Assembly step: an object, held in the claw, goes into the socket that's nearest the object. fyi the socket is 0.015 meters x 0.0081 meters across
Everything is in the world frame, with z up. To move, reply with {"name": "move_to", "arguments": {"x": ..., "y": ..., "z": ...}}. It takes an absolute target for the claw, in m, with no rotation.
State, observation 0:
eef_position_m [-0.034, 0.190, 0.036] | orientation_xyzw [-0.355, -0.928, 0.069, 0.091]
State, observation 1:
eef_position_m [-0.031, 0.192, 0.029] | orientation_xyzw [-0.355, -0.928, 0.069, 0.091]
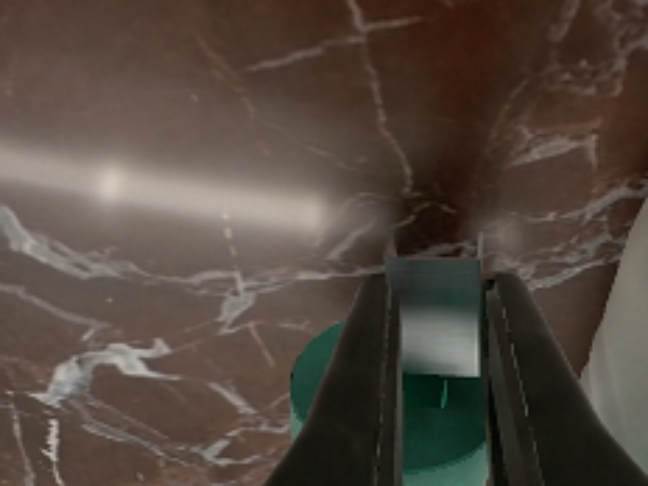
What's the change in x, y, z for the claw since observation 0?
[0.003, 0.002, -0.007]
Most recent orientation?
[-0.355, -0.928, 0.069, 0.091]
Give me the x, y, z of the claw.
[-0.031, 0.192, 0.029]
